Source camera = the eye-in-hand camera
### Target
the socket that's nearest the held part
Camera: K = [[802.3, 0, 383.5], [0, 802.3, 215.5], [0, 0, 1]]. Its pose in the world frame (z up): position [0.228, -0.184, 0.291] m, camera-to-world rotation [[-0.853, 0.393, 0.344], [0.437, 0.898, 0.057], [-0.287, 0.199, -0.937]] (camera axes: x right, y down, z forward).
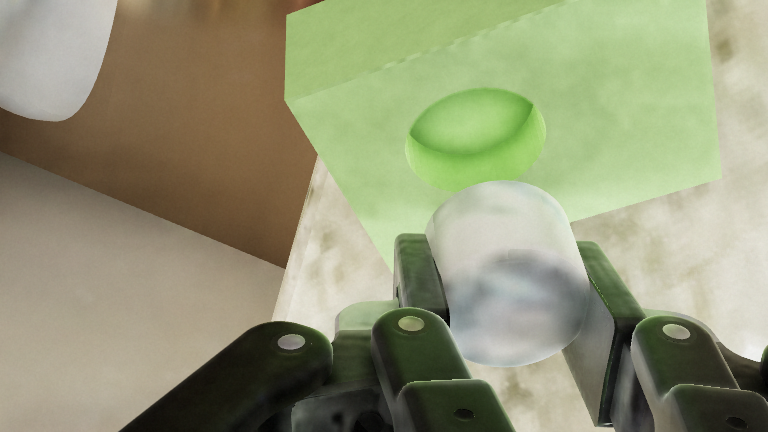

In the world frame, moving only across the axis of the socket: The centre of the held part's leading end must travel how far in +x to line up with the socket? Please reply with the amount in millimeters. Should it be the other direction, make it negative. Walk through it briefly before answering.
Move right ≈ 0.1 mm, along [-0.95, 0.23, -0.20]
Move away from the camera ≈ -2.1 mm, along [0.30, 0.72, -0.62]
x: 0.1 × -0.95 + -2.1 × 0.3 = -0.7 mm
Answer: -0.7
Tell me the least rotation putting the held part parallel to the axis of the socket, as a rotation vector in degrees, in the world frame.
[-11, 3, -2]
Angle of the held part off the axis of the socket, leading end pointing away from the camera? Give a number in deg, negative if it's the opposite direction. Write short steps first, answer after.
If it were straight, the held part would be seen about 51° from end-on
It's seen about 39° from end-on
Its back end leans 51 - 39 = 12° towards the camera, so its leading end points away from the camera
Answer: +12
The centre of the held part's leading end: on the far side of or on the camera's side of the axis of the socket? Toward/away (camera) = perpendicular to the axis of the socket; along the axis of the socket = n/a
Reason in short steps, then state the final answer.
Leading end at [496, 241], socket at [475, 143]
Gap along the axis ≈ 28.1 mm
Pushed straight in, it lands at [476, 149]
Its miss has a component of 6.5 px away from the camera
Scale that way ≈ 3.13 px/mm
Offset = 6.5 / 3.13 = 2.1 mm
Answer: Far side
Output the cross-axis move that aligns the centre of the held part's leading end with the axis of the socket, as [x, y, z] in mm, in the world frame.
[-0.7, -1.5, 1.3]
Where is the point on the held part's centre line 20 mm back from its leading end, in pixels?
[510, 306]
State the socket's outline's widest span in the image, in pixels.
143 px
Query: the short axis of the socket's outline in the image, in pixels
102 px
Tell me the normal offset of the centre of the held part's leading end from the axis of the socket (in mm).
2.1 mm
